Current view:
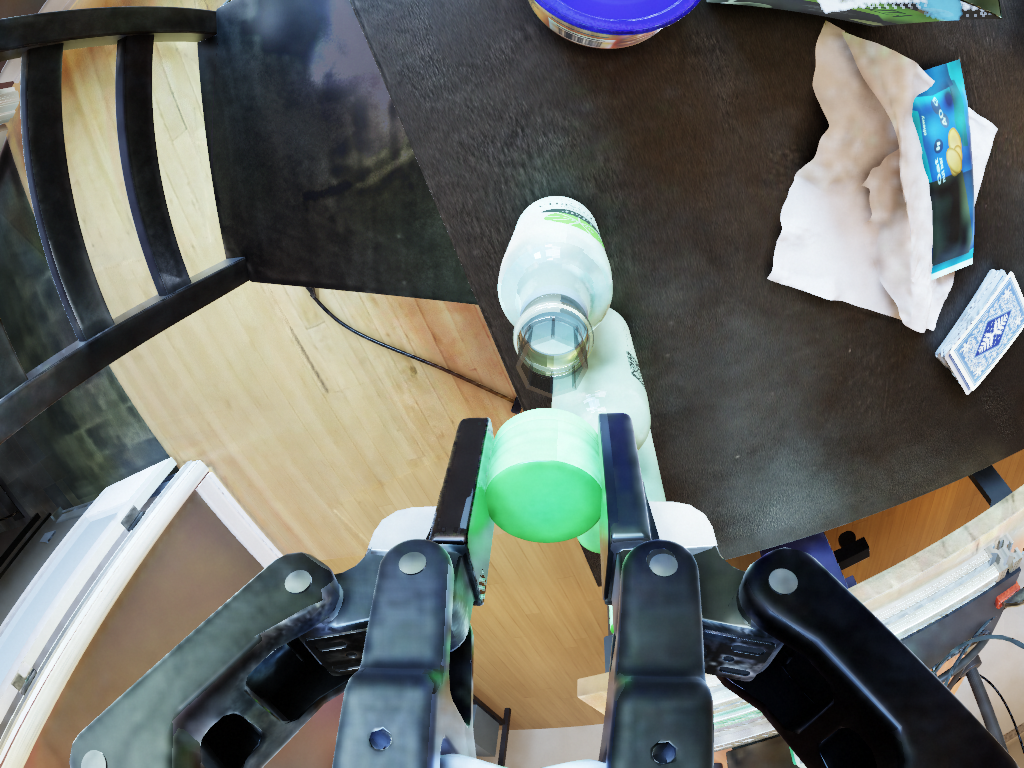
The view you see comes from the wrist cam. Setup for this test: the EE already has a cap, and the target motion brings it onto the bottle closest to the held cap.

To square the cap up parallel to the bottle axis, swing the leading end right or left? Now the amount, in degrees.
0°
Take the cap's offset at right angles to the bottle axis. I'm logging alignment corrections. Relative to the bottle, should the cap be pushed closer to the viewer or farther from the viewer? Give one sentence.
It should be pushed closer to the viewer.
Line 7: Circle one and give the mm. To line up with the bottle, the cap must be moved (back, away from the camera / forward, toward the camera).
Forward, toward the camera, 4.8 mm
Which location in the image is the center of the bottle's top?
(552, 367)
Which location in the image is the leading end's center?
(547, 451)
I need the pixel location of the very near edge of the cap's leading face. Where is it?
(549, 407)
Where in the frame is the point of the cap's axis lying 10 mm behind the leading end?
(545, 481)
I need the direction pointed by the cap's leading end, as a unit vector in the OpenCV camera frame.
[0.09, -0.53, 0.84]
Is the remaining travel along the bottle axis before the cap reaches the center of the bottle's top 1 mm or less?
no
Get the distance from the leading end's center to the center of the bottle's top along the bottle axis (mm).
31.9
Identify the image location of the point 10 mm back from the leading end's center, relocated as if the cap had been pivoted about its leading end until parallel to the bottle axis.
(545, 480)
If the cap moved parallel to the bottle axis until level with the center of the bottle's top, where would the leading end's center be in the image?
(550, 381)
